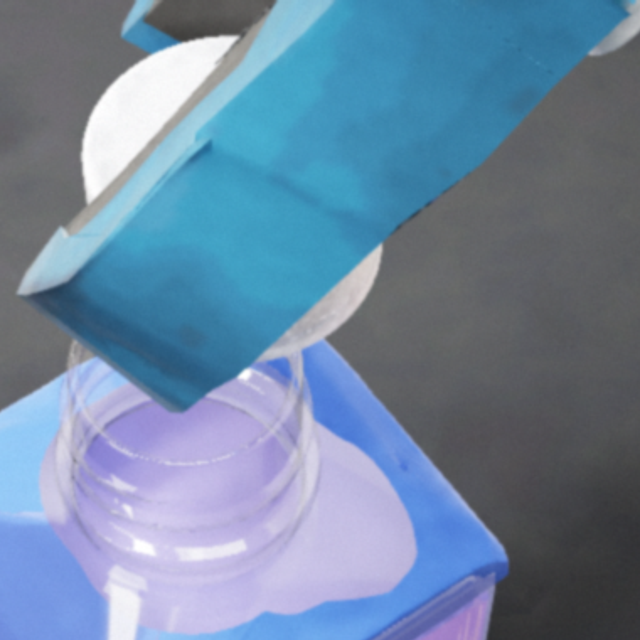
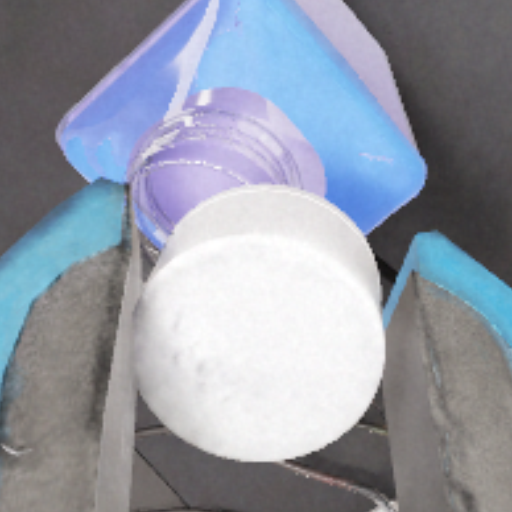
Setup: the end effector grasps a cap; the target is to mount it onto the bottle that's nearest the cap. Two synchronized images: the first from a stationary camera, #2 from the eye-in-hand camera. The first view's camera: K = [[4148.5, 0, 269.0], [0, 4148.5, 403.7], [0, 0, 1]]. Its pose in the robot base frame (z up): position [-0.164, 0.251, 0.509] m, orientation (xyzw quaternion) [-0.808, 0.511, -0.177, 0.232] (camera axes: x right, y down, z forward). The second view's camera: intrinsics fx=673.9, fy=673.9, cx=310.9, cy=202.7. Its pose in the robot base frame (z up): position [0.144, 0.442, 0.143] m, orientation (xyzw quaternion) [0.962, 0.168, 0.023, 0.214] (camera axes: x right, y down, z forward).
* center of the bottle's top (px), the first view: (185, 363)
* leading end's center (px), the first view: (237, 247)
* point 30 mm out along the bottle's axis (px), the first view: (192, 237)
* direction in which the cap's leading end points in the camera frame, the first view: [0.07, 0.57, 0.82]
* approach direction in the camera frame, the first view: [-0.05, 0.56, 0.83]
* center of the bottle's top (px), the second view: (195, 239)
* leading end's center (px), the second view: (267, 290)
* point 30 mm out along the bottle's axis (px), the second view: (158, 332)
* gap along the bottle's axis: 8.8 mm
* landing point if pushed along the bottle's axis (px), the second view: (271, 266)
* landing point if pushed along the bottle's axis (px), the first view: (234, 283)
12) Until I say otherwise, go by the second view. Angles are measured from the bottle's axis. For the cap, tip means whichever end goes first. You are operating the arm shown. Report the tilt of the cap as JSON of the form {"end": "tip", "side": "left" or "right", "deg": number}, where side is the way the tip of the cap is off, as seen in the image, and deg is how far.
{"end": "tip", "side": "right", "deg": 1.7}
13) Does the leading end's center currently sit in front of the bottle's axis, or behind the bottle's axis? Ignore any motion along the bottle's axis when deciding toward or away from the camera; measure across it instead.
behind
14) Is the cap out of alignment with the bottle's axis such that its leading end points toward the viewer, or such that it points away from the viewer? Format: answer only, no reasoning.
away
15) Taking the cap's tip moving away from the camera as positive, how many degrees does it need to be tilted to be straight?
-6.8°
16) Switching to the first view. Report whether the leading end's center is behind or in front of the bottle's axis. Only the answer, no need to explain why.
behind
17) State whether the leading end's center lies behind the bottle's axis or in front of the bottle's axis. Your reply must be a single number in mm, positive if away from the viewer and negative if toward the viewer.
14.3
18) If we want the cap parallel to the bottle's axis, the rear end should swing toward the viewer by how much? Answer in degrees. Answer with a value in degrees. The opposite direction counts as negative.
0.5
